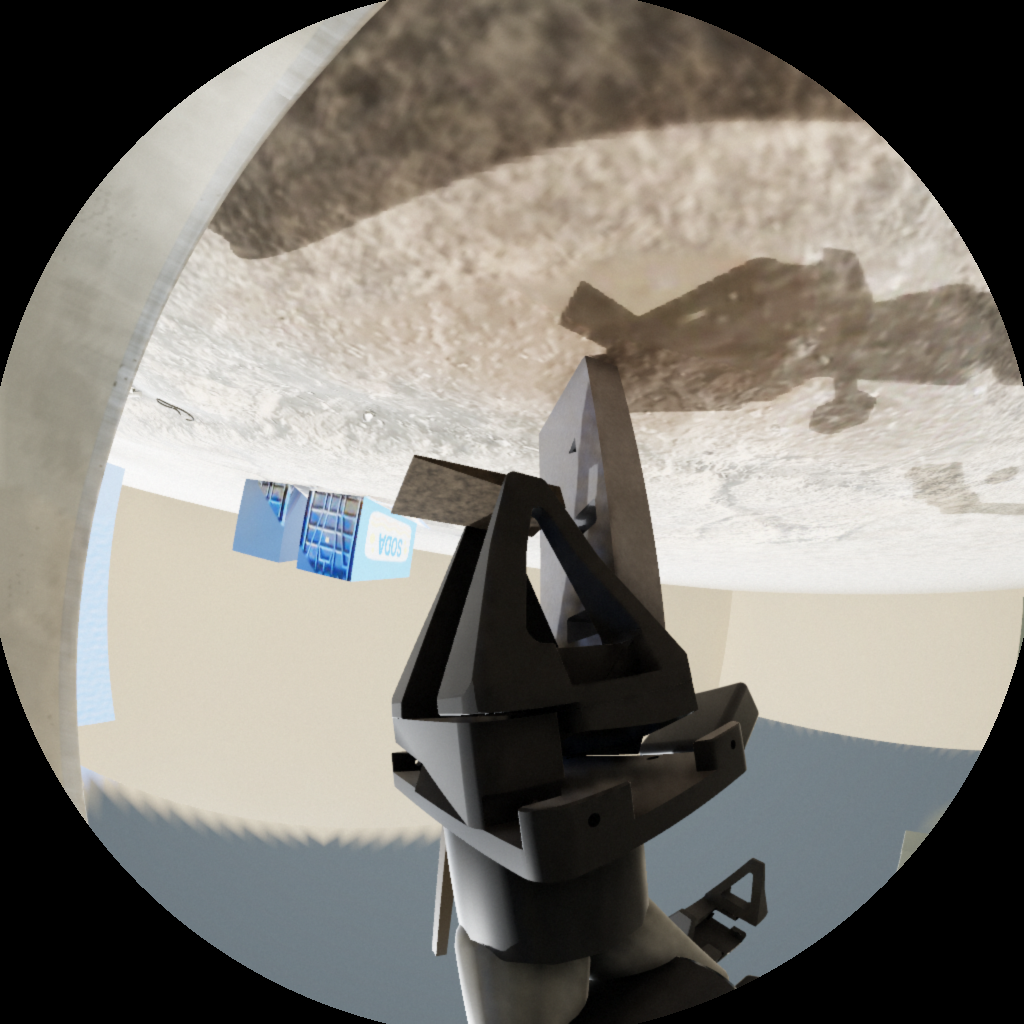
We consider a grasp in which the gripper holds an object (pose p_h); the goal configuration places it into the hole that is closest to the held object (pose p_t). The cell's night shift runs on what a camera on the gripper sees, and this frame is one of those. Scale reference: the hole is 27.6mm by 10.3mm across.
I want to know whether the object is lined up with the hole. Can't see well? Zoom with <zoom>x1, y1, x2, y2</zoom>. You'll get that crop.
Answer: <zoom>370, 350, 700, 680</zoom>
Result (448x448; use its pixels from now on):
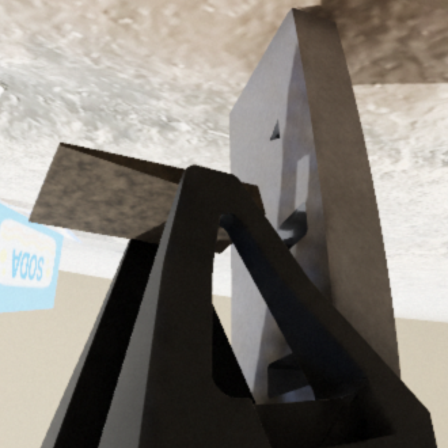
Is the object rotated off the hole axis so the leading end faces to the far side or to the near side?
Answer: Far side
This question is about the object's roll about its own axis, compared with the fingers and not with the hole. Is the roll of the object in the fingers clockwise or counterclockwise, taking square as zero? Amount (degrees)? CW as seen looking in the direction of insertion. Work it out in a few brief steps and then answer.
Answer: Across its leading end, its midline runs from (237,208) to (242,235)
Square in the fingers, that would run from (237,208) to (242,235)
So it's rolled about 0°
Final answer: 0 deg
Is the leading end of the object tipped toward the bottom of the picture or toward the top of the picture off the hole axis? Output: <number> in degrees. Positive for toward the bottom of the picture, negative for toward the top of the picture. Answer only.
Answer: 0
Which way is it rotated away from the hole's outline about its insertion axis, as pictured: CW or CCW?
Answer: CCW
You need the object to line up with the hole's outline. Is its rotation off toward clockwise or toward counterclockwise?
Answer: It's off toward counterclockwise.
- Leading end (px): (239,221)
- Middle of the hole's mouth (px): (283,237)
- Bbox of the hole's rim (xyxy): [263, 199, 308, 271]
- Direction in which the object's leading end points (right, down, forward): [0.88, 0.15, 0.46]
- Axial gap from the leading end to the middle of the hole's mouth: 14.5 mm
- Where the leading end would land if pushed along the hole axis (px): (284,230)
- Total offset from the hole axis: 2.4 mm
